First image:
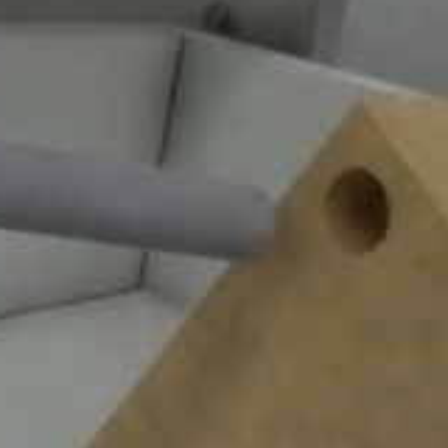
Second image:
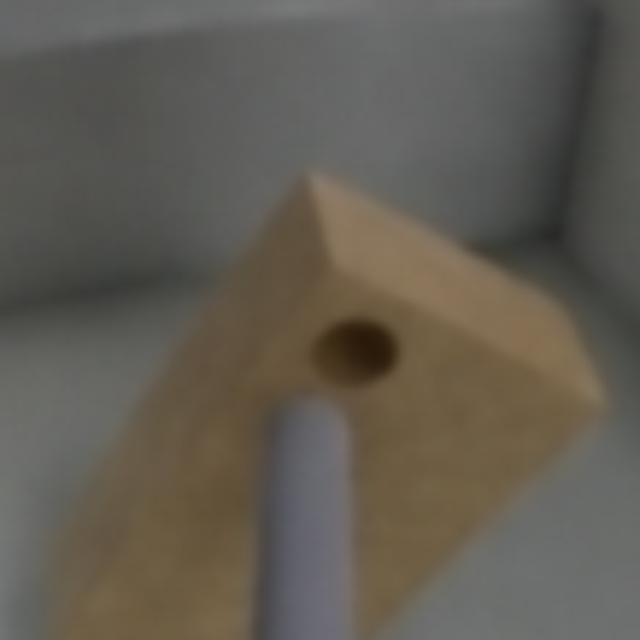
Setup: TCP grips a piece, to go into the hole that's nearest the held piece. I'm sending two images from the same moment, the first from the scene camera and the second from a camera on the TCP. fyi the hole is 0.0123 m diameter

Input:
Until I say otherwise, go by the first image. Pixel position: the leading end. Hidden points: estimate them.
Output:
(255, 225)

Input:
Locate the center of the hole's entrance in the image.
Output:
(356, 211)

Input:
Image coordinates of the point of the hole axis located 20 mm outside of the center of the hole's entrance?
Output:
(256, 217)

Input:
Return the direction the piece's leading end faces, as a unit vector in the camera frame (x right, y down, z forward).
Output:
[0.80, 0.15, 0.58]

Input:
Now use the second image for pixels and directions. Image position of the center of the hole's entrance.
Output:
(355, 353)

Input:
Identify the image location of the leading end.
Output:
(306, 424)

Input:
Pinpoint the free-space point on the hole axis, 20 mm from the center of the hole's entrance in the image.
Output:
(376, 438)

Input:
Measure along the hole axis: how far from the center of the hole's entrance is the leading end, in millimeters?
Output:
11.2 mm

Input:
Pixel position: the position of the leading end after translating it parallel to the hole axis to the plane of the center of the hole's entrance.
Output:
(297, 378)

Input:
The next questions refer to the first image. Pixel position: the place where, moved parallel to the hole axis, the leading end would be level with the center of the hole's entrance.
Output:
(310, 221)

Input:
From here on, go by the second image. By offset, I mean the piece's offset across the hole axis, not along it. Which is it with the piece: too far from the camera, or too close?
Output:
Too far from the camera, 2.3 mm.

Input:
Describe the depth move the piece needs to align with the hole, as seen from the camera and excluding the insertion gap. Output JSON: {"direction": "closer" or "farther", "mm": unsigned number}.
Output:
{"direction": "closer", "mm": 2.3}

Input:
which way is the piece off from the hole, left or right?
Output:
left

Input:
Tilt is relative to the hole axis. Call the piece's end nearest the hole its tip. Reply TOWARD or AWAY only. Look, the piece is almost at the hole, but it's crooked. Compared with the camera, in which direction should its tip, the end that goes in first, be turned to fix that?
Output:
TOWARD

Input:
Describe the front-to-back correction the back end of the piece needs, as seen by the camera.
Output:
Leaning away from the camera

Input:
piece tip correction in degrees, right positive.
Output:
-5.7
